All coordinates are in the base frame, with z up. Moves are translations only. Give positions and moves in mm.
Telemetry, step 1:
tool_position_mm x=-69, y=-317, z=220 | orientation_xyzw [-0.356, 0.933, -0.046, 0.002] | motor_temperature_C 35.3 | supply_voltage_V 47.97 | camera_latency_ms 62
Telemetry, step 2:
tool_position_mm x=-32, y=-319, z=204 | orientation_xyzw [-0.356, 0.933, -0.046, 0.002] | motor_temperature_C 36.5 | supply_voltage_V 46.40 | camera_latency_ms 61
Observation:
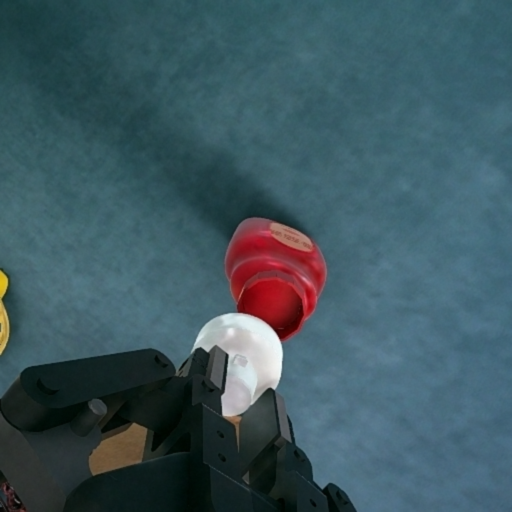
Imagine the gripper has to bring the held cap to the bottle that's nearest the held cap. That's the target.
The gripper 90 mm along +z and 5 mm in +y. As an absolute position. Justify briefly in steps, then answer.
Now at x=-32, y=-319, z=204
Move by x=0, y=5, z=90
x: -32 + 0 = -32
y: -319 + 5 = -314
z: 204 + 90 = 294
=> x=-32, y=-314, z=294

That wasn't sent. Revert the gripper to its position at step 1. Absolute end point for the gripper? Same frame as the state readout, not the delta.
x=-69, y=-317, z=220
